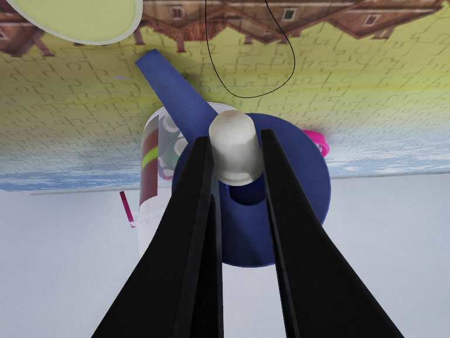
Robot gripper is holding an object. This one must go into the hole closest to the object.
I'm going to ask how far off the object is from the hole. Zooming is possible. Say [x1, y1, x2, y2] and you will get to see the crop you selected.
[180, 100, 330, 250]
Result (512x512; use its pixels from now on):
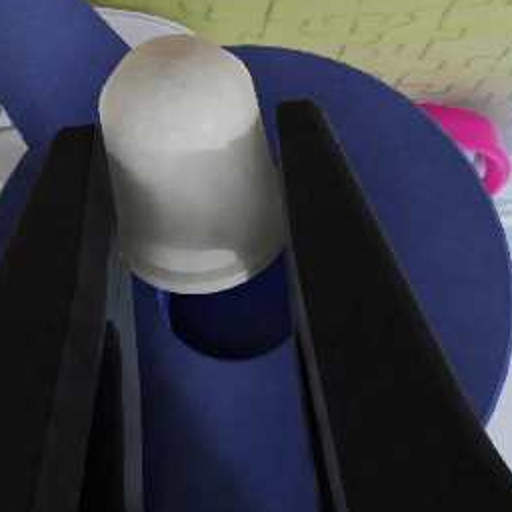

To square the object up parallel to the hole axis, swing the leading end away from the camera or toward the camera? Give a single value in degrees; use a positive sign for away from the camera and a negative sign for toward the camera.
+19

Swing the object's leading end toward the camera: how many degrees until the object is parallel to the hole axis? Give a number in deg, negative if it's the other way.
-19

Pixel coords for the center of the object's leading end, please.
(201, 219)

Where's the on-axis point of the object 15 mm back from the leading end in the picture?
(173, 96)

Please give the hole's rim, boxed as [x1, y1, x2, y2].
[157, 212, 311, 361]

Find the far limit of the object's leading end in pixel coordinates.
(187, 154)

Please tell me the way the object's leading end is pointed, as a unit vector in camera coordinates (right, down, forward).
[0.18, 0.60, 0.78]

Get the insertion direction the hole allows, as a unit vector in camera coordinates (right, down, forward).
[0.13, 0.30, 0.94]

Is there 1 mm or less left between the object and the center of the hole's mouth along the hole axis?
No

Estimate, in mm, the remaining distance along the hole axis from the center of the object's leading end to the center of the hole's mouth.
23.4 mm

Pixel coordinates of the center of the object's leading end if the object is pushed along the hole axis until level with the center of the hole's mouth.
(219, 287)

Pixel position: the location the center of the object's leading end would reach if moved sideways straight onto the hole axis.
(219, 215)

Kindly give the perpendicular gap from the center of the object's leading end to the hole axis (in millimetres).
1.6 mm
